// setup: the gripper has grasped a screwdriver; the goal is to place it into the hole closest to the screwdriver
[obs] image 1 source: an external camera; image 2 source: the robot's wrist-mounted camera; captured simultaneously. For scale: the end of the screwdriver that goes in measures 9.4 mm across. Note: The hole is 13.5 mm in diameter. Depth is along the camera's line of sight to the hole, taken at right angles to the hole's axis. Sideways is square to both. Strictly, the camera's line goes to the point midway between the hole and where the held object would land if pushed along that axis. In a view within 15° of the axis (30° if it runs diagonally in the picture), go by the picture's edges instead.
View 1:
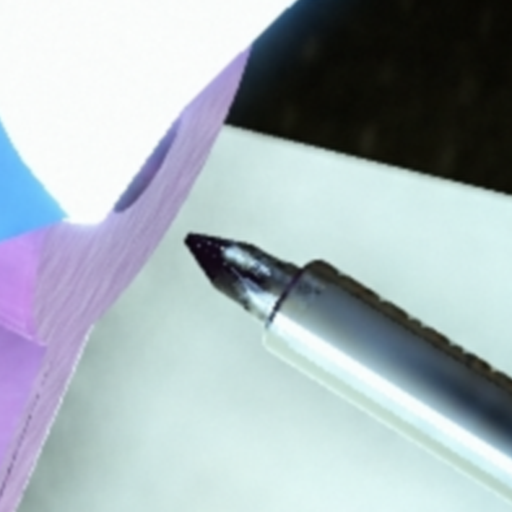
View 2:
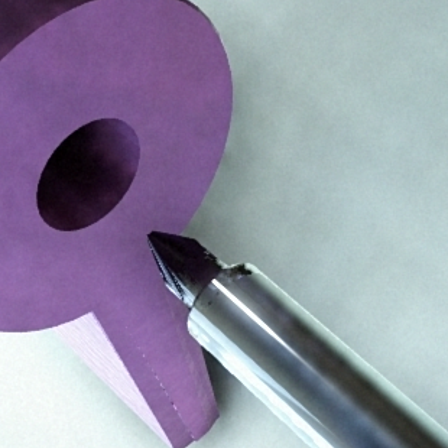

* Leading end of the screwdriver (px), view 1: (187, 236)
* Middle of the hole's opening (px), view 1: (149, 144)
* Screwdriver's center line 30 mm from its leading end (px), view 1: (467, 413)
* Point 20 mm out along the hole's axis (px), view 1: (345, 244)
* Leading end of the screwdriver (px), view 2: (149, 235)
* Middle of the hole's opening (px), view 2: (89, 176)
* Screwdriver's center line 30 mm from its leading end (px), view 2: (355, 420)
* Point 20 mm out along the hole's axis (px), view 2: (216, 280)
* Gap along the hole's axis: 6.0 mm
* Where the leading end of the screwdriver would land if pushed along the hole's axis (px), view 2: (115, 206)
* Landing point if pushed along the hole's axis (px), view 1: (129, 207)
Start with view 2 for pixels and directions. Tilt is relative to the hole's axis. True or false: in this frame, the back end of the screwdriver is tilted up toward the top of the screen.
False
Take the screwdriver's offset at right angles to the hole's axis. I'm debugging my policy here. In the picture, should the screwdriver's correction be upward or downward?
Upward
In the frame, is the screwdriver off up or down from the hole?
down
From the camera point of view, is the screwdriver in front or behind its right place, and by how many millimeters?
Behind, 6.7 mm
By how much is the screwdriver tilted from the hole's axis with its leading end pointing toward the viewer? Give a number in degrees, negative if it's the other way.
+4.5
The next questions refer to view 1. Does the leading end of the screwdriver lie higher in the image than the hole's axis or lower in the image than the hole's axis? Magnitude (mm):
Lower, 5.8 mm
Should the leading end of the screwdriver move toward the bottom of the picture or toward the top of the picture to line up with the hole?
Up
